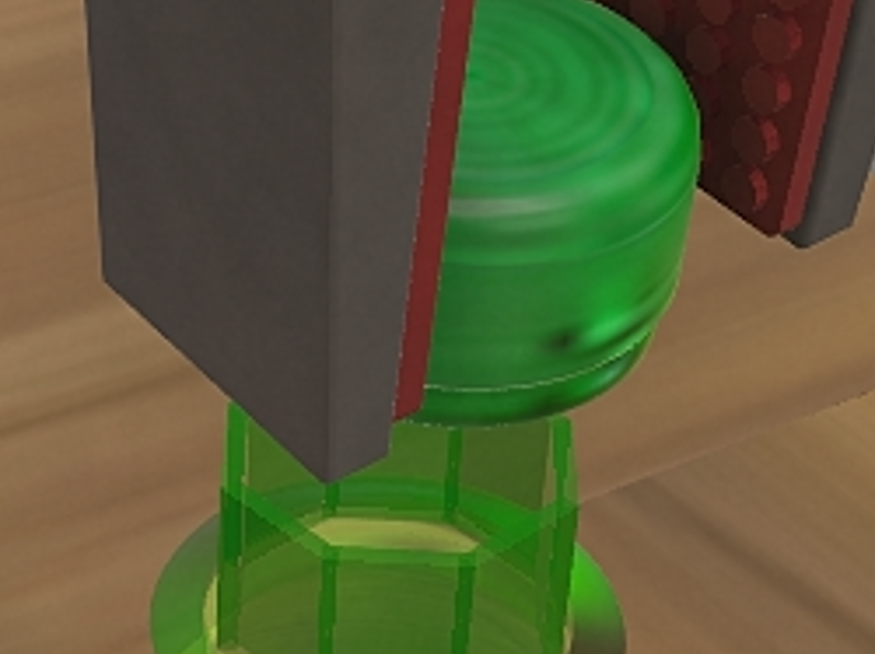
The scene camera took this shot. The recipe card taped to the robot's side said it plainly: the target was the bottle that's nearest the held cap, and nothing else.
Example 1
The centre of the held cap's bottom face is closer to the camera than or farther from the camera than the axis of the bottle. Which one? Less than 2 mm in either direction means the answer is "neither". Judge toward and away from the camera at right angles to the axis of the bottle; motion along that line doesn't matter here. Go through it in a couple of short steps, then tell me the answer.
Leading end at (445, 291), bottle at (399, 452)
Gap along the axis ≈ 7.3 mm
Pushed straight on, it lands at (438, 381)
Its miss has a component of 74.2 px farther from the camera
Scale that way ≈ 8.74 px/mm
Offset = 74.2 / 8.74 = 8.5 mm
Final answer: Farther

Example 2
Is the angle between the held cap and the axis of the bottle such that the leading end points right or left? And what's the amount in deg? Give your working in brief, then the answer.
Leading end at (445, 291)
10 mm back along its center line: (458, 168)
If it were straight, that would be at (455, 160)
The difference has a component of 3.6 px right
At about 15.68 px/mm, that's 3.6 / 15.68 = 0.2 mm
Its upper end leans asin(0.2 / 10) = 1° that way, so its leading end points left
Final answer: Left, 1°

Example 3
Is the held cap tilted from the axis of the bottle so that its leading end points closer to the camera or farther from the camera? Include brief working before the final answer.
Leading end at (445, 291)
10 mm back along its center line: (458, 168)
If it were straight, that would be at (455, 160)
The difference has a component of 7.4 px closer to the camera
At about 7.79 px/mm, that's 7.4 / 7.79 = 0.9 mm
Its upper end leans asin(0.9 / 10) = 5° that way, so its leading end points farther from the camera
Final answer: Farther

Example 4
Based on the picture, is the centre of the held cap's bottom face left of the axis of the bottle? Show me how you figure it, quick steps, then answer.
Leading end at (445, 291), bottle at (399, 452)
Gap along the axis ≈ 7.3 mm
Pushed straight on, it lands at (438, 381)
Its miss has a component of 32.7 px right
Scale that way ≈ 15.12 px/mm
Offset = 32.7 / 15.12 = 2.2 mm
Final answer: No

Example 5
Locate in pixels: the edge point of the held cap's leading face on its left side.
(234, 271)

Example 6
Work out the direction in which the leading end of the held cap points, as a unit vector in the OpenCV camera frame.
[-0.05, 0.78, 0.62]

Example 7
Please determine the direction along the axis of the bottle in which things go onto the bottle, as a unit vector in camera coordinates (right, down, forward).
[-0.04, 0.84, 0.54]

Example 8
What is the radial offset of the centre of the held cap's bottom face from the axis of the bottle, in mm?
8.8 mm
